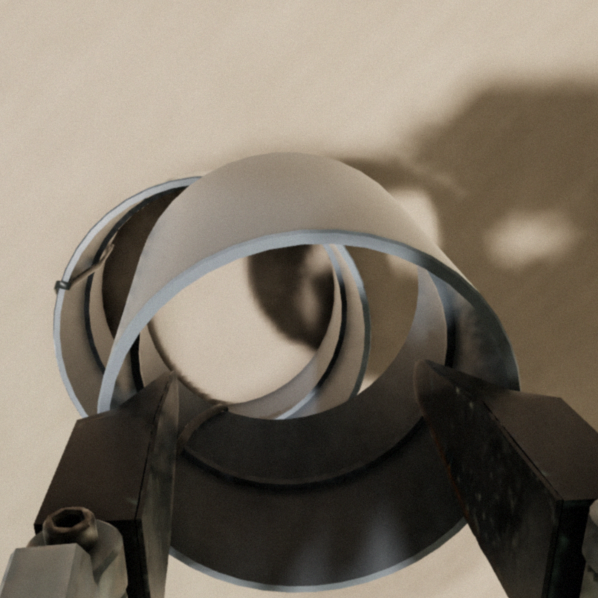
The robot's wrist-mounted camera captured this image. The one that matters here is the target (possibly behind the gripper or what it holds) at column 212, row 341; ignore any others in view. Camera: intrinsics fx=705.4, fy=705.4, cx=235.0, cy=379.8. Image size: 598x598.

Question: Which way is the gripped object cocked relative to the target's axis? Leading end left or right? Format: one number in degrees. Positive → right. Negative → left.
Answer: -1

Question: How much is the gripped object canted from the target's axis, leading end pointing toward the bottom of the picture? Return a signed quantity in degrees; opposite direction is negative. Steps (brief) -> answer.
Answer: Leading end at (279, 302)
50 mm back along its center line: (300, 406)
If it were straight, that would be at (296, 362)
The difference has a component of 46.0 px toward the bottom of the picture
At about 5.37 px/mm, that's 46.0 / 5.37 = 8.6 mm
Its rear end leans asin(8.6 / 50) = 10° that way, so its leading end points toward the top of the picture
Final answer: -10

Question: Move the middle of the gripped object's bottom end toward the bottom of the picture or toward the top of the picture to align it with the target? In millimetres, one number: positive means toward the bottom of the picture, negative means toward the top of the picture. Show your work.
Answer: Leading end at (279, 302), target at (212, 341)
Gap along the axis ≈ 24.1 mm
Pushed straight in, it lands at (274, 284)
Its miss has a component of 57.1 px toward the top of the picture
Scale that way ≈ 3.53 px/mm
Offset = 57.1 / 3.53 = 16.2 mm
Final answer: 16.2
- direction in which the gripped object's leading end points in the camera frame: [-0.02, -0.47, 0.88]
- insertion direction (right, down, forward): [0.00, -0.31, 0.95]
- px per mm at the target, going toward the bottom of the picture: 3.4
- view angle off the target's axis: 15 degrees
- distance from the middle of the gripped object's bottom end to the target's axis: 23.6 mm
